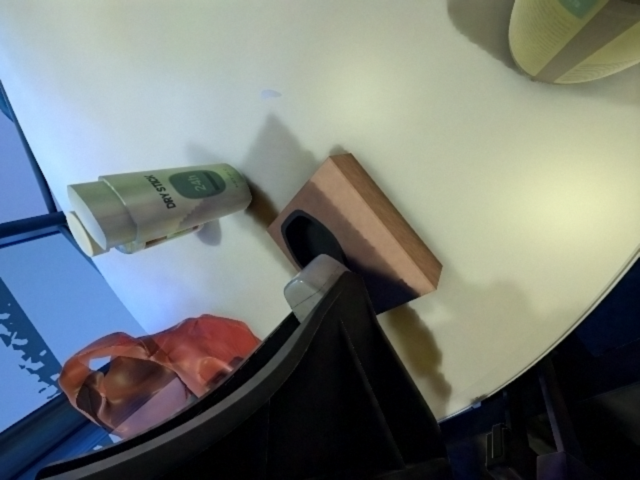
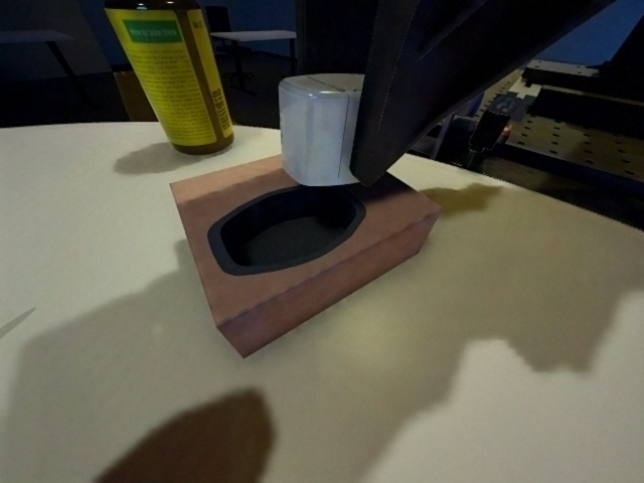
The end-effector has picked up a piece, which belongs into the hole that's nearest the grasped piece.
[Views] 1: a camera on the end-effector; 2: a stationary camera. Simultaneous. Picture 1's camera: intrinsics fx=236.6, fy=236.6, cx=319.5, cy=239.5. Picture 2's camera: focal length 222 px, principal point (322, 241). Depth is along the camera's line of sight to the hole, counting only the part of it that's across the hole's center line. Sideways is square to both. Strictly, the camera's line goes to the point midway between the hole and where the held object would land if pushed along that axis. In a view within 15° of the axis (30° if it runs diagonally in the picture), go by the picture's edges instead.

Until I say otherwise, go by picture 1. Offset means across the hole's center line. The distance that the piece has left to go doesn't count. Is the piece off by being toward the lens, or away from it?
Toward the lens, 5.9 mm.
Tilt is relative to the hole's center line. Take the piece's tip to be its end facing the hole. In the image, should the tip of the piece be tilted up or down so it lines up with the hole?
down
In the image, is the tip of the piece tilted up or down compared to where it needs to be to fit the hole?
up
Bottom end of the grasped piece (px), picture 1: (338, 287)
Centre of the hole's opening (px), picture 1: (314, 251)
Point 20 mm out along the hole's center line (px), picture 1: (296, 264)
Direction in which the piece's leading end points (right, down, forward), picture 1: [0.46, -0.39, 0.79]
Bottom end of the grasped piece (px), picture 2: (339, 163)
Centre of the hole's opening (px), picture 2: (292, 219)
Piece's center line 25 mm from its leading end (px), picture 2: (350, 88)
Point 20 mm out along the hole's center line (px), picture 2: (286, 171)
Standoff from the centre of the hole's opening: 0.0117 m
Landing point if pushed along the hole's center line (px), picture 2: (337, 188)
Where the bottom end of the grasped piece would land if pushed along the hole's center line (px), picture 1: (347, 278)
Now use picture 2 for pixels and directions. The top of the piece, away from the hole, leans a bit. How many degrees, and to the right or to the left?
3° to the right
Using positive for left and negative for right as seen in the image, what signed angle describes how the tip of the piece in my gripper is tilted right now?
3°
